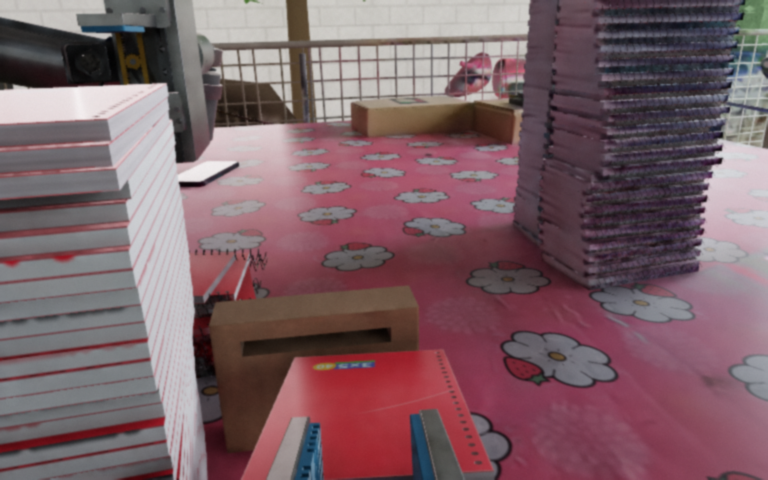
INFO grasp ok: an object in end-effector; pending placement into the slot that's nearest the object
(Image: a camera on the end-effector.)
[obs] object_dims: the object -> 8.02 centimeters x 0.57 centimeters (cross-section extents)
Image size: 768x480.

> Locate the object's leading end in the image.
(369, 358)

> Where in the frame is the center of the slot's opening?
(317, 341)

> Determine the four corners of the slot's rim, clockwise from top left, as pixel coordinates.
(240, 341), (391, 327), (391, 341), (242, 356)

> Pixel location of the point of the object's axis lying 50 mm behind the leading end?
(368, 393)

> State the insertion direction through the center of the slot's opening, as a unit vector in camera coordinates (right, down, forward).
[-0.15, -0.33, 0.93]

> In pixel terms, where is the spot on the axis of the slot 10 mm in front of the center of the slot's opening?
(318, 350)

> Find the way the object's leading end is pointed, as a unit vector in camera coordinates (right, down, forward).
[-0.02, -0.10, 0.99]

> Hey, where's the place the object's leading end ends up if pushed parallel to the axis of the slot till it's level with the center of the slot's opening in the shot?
(365, 341)

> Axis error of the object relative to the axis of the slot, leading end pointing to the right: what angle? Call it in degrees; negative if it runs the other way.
6

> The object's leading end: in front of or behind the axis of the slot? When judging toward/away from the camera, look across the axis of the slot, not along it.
behind

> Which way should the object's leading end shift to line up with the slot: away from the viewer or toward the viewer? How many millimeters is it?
toward, 5.2 mm

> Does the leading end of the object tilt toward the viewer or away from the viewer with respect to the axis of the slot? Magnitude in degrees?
away, 14°

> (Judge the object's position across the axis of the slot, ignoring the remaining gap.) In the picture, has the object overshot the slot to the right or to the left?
It has overshot to the right.

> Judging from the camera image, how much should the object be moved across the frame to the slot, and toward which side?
26.6 mm toward the left

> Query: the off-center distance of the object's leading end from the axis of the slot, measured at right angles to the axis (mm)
27.1 mm
